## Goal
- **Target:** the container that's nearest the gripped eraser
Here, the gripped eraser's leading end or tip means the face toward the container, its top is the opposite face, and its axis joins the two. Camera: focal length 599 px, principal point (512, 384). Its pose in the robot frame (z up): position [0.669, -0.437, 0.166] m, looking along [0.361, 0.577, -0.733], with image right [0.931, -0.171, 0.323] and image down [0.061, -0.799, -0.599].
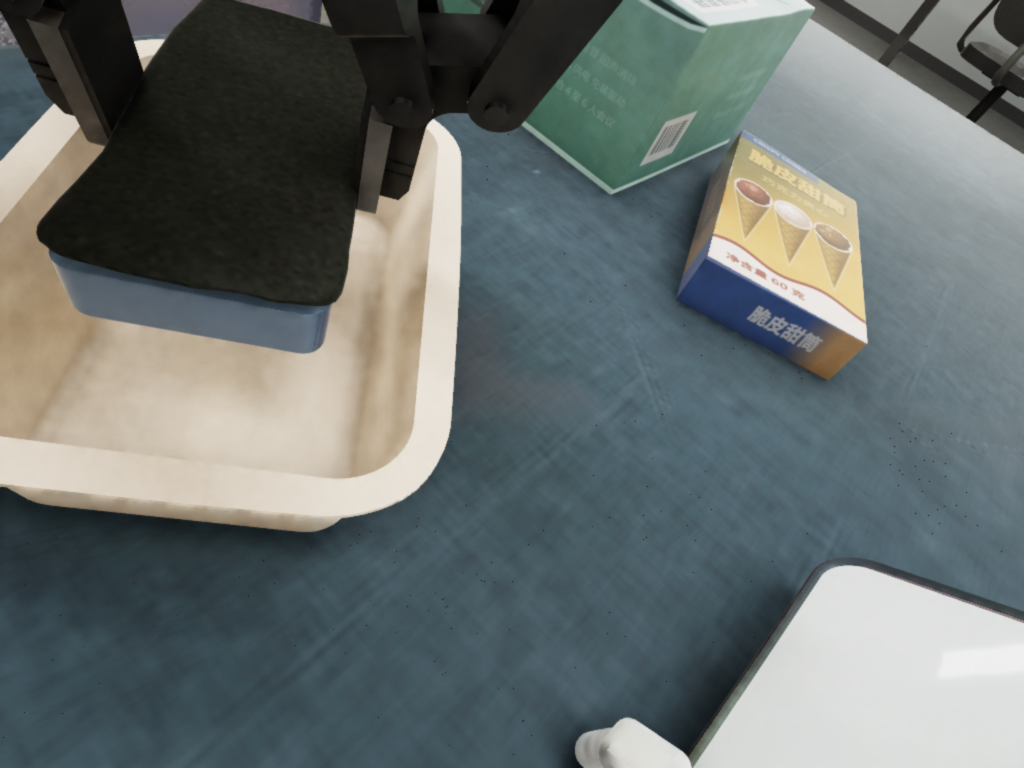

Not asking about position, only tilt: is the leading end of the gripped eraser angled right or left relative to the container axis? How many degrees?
Right, 1.4°
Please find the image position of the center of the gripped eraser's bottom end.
(254, 185)
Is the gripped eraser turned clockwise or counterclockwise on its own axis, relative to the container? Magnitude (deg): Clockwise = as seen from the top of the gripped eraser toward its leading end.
Counterclockwise, 0.2°
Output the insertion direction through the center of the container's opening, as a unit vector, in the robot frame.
[0.00, 0.00, -1.00]
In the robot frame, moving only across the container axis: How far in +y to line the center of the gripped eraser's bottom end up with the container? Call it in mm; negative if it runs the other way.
-6
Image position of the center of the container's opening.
(251, 217)
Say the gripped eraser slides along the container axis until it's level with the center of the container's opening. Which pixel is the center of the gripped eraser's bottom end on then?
(254, 205)
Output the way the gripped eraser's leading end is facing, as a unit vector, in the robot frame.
[0.02, 0.08, -1.00]
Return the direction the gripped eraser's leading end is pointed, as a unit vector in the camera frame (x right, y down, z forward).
[-0.32, 0.53, 0.78]
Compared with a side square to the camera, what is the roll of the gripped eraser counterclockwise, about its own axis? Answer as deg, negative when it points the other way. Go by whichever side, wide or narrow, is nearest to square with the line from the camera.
-13.3
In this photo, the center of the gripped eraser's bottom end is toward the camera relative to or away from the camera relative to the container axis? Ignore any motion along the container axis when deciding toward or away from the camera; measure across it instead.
Away
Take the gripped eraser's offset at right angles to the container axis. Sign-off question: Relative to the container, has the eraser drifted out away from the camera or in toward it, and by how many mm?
Out away from the camera, 6 mm
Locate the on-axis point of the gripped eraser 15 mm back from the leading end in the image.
(253, 139)
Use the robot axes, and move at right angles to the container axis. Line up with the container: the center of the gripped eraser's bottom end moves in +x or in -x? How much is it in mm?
0 mm
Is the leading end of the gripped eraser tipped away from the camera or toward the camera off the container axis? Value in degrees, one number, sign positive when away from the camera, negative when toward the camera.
4.6
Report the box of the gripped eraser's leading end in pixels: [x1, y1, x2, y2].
[63, 53, 375, 359]
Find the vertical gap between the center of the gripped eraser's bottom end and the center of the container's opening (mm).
7 mm
